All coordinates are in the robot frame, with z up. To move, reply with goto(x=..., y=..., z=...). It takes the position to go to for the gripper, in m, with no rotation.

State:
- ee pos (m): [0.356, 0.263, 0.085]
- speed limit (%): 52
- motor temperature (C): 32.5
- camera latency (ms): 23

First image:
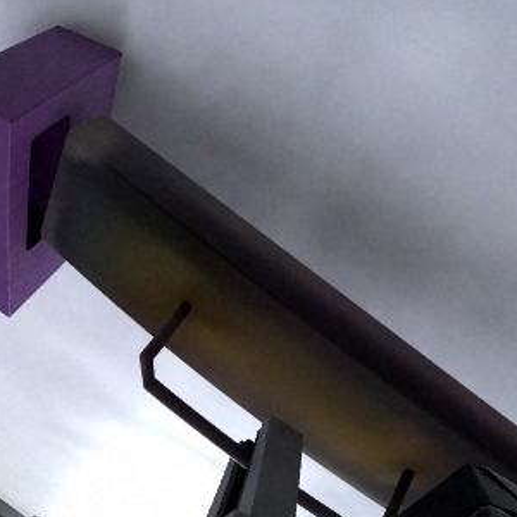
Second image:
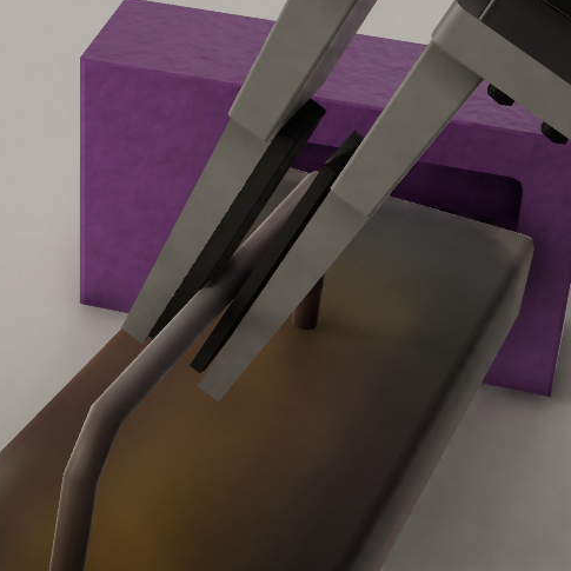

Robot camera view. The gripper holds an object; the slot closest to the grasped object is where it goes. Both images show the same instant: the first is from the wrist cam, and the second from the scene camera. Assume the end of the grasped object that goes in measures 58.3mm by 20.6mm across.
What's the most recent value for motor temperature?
32.5 C
